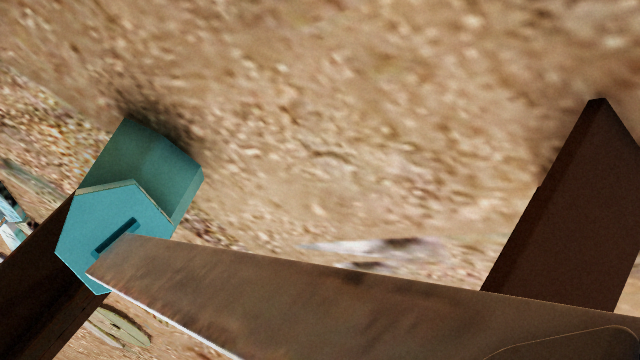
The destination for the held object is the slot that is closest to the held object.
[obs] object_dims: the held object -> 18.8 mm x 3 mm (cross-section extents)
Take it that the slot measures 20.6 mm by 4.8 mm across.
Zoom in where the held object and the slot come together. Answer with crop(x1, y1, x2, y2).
crop(40, 170, 190, 320)
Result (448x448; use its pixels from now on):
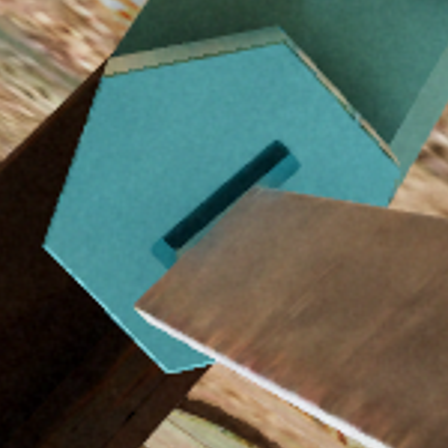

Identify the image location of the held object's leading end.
(203, 253)

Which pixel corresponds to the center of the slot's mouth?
(226, 207)

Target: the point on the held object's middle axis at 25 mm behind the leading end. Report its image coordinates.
(246, 267)

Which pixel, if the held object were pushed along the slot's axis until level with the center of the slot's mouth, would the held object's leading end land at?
(202, 211)

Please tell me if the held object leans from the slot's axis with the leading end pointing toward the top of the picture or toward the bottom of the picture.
down

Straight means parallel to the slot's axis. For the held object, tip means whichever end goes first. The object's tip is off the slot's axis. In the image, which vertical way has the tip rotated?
Down

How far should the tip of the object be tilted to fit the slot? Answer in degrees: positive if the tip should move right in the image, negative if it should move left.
+10°

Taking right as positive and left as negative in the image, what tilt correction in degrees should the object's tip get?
10°

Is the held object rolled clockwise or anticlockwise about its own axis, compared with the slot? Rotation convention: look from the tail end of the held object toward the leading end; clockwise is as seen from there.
anticlockwise

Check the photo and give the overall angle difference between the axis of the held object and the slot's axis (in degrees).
12°
